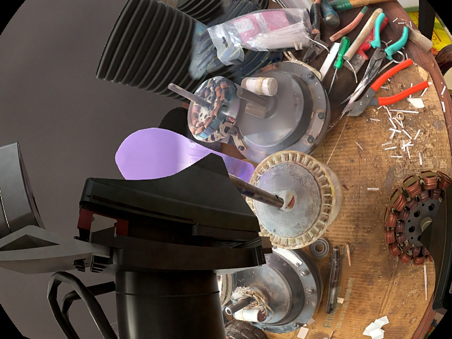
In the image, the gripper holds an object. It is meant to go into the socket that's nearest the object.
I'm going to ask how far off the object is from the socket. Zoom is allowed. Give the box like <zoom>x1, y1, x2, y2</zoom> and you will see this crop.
<zoom>230, 150, 330, 250</zoom>
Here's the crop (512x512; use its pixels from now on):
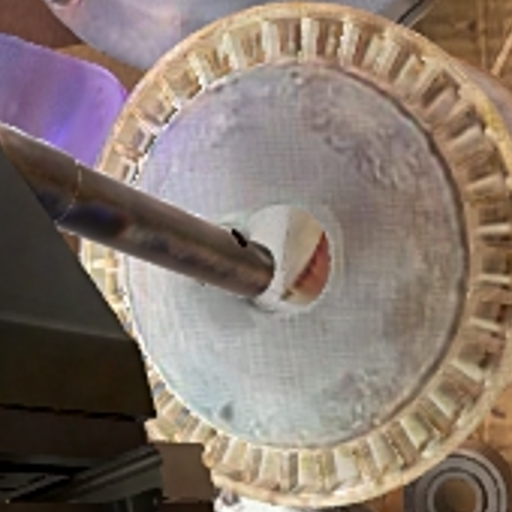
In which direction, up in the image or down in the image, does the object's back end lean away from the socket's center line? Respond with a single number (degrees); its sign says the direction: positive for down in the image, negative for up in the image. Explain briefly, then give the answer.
Leading end at (253, 271)
50 mm back along its center line: (116, 215)
If it were straight, that would be at (138, 291)
The difference has a component of 79.9 px up in the image
At about 4.85 px/mm, that's 79.9 / 4.85 = 16.5 mm
Its back end leans asin(16.5 / 50) = 19° that way, so its leading end points down in the image
Answer: -19
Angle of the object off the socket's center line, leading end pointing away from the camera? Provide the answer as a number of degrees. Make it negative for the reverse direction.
-6
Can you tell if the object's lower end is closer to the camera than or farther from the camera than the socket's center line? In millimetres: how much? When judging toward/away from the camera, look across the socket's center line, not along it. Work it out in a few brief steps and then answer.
Leading end at (253, 271), socket at (280, 259)
Gap along the axis ≈ 3.6 mm
Pushed straight in, it lands at (259, 270)
Its miss has a component of 22.1 px farther from the camera
Scale that way ≈ 3.58 px/mm
Offset = 22.1 / 3.58 = 6.2 mm
Answer: 6.2 mm farther
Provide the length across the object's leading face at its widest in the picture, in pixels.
57
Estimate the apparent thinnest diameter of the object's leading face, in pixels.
44
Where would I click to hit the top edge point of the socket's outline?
(271, 204)
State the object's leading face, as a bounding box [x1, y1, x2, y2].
[230, 244, 276, 299]
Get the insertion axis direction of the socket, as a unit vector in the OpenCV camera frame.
[0.70, 0.07, 0.71]
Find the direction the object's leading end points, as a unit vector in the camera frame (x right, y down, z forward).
[0.77, 0.36, 0.53]
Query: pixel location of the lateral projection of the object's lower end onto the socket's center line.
(274, 260)
